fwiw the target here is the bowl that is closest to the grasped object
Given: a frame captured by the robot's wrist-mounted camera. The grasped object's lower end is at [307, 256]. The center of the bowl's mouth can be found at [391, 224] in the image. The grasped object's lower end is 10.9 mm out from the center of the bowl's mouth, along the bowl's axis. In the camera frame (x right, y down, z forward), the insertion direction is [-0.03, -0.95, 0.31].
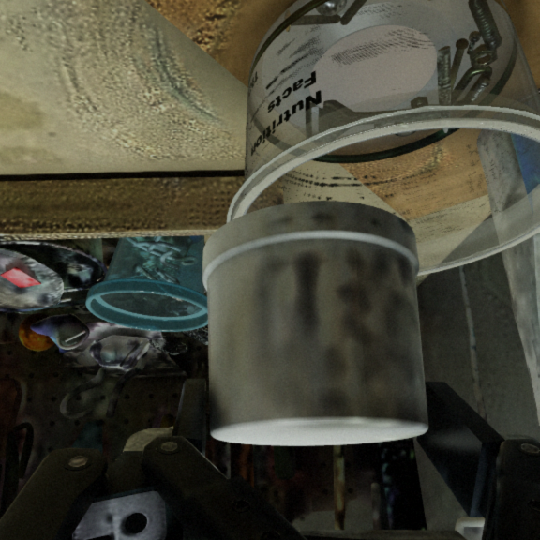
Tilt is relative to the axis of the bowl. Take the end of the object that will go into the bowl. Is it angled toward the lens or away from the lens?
Away from the lens
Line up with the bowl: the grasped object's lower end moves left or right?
Right
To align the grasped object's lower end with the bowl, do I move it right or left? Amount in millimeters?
Right, 29.3 mm
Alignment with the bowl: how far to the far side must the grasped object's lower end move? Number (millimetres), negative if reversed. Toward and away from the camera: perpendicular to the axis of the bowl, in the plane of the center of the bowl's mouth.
7.4
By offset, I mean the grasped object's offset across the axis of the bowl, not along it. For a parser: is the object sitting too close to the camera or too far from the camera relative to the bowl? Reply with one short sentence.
It is too close to the camera.
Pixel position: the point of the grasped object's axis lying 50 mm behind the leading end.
[316, 404]
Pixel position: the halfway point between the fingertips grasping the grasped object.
[309, 399]
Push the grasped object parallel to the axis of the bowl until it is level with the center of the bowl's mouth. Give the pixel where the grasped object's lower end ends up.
[304, 226]
